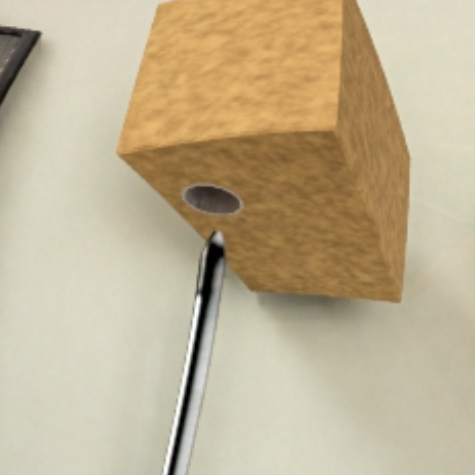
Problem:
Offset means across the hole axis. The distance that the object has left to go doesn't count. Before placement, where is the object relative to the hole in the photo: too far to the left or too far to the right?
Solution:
It's too far to the right.

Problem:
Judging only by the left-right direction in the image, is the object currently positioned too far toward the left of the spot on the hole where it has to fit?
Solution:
No

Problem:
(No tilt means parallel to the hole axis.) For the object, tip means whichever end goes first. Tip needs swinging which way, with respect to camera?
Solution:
Away from the camera.
